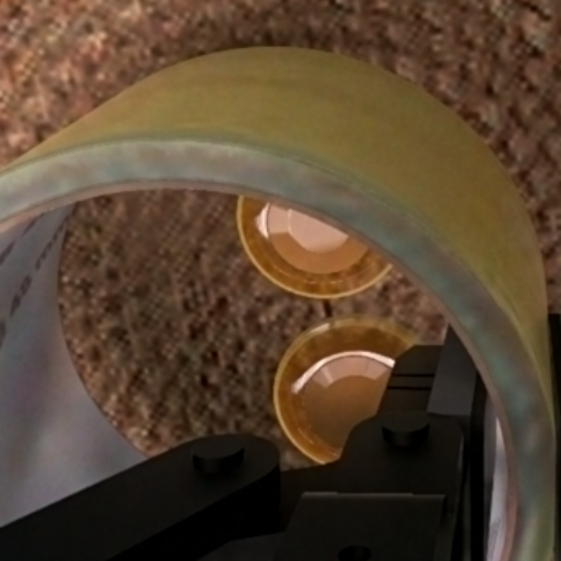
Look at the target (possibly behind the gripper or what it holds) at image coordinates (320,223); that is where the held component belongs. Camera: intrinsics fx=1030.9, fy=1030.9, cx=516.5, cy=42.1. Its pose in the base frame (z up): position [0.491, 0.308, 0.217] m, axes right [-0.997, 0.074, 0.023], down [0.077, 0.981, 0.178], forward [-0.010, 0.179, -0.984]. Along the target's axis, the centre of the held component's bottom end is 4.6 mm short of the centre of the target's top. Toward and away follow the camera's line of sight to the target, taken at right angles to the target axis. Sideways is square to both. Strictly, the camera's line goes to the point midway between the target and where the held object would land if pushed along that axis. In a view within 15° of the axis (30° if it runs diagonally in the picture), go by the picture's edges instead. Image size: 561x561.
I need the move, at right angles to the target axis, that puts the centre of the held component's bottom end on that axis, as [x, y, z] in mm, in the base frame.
[-6.7, -12.0, 0.0]

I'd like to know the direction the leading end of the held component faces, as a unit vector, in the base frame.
[-0.02, -0.01, -1.00]

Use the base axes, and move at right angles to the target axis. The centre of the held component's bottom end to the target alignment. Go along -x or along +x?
-x

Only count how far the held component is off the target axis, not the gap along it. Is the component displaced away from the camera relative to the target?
Yes

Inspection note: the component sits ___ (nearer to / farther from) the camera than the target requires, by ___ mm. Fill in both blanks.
Farther from, 13.7 mm

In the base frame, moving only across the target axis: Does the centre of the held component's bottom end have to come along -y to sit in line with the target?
yes

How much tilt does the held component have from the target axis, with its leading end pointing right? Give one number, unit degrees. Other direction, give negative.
1

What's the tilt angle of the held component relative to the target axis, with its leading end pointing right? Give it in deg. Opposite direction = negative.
1
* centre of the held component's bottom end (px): [284, 302]
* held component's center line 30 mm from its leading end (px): [238, 394]
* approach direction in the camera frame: [-0.02, -0.18, 0.98]
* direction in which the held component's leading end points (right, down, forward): [0.00, -0.19, 0.98]
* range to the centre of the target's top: 18.4 cm
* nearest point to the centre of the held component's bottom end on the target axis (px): [315, 233]
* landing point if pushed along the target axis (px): [289, 291]
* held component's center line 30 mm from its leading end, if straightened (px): [242, 392]
